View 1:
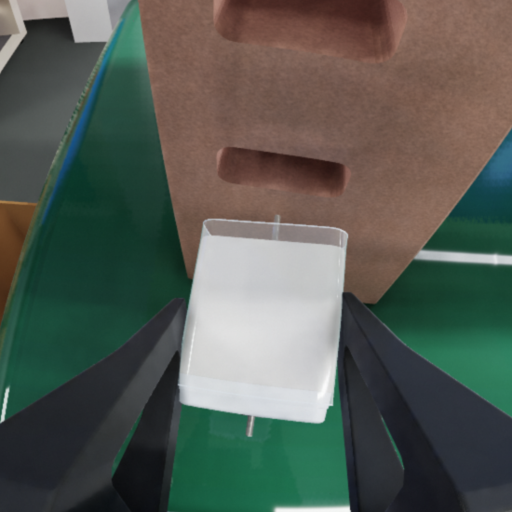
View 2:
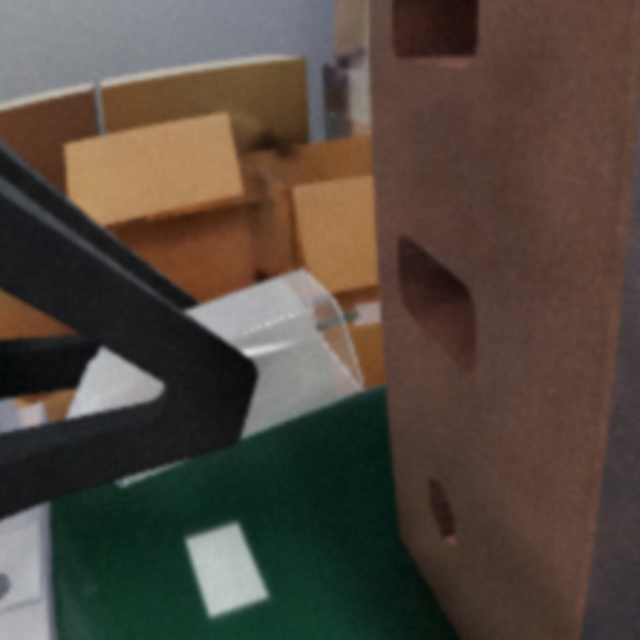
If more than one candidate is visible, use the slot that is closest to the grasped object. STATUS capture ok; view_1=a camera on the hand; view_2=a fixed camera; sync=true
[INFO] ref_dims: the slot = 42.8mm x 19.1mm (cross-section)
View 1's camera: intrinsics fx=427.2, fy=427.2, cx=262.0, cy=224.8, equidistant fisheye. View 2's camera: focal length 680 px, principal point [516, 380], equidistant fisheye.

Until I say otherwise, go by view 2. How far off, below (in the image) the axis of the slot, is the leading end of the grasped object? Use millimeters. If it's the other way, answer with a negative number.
0.1
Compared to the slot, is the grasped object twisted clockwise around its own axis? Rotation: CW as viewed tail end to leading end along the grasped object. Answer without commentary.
no
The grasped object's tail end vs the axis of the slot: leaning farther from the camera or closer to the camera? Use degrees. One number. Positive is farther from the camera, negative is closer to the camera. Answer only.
3
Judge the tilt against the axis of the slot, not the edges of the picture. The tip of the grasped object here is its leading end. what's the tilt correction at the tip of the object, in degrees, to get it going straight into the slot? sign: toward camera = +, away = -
-3°
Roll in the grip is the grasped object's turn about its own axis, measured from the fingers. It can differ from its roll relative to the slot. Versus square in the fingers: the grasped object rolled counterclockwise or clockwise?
counterclockwise
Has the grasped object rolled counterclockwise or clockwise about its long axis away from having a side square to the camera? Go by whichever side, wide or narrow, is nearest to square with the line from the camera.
clockwise
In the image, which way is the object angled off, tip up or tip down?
Tip up
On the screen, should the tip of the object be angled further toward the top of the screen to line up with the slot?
No
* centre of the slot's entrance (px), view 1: [282, 173]
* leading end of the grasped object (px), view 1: [277, 215]
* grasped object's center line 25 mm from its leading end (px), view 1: [267, 297]
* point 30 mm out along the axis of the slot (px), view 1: [271, 256]
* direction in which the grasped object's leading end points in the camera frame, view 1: [0.13, -0.92, 0.37]
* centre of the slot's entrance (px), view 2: [432, 298]
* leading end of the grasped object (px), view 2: [358, 313]
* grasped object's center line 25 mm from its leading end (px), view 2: [240, 356]
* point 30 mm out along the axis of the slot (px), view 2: [290, 326]
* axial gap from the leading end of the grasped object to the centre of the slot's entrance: 16.0 mm
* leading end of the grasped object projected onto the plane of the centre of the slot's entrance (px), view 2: [432, 299]
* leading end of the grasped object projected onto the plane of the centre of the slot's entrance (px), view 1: [283, 173]
